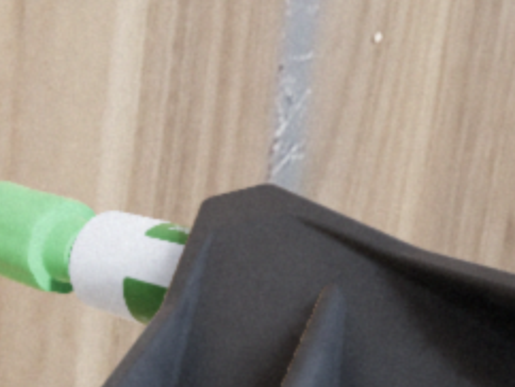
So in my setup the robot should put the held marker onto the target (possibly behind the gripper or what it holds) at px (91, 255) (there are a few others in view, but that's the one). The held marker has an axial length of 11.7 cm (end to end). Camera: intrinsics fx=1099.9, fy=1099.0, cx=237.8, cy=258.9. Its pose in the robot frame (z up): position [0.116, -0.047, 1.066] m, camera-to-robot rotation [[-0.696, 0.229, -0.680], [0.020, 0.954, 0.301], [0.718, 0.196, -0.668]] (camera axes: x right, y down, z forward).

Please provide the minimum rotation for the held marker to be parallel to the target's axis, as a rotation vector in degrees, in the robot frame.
[-1, 1, 0]
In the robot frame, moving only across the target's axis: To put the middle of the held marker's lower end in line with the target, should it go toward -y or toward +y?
-y
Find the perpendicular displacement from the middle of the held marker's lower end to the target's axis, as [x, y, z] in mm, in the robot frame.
[2.8, -1.4, 0.0]
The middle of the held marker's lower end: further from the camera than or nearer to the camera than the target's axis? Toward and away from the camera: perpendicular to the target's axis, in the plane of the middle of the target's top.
Further
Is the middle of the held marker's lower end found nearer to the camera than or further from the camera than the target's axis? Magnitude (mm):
Further, 3.2 mm
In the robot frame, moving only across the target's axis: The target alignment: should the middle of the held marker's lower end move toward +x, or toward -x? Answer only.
+x
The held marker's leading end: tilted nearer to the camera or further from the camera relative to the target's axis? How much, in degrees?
0°
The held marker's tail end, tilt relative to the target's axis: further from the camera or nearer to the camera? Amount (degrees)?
0°
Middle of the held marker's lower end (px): (106, 260)
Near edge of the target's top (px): (67, 248)
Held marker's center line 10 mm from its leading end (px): (146, 270)
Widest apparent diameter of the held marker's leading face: 100 px
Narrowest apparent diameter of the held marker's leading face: 75 px
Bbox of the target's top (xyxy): [65, 224, 115, 286]
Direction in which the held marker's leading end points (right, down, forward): [-0.73, -0.17, 0.66]
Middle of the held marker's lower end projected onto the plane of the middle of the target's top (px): (104, 259)
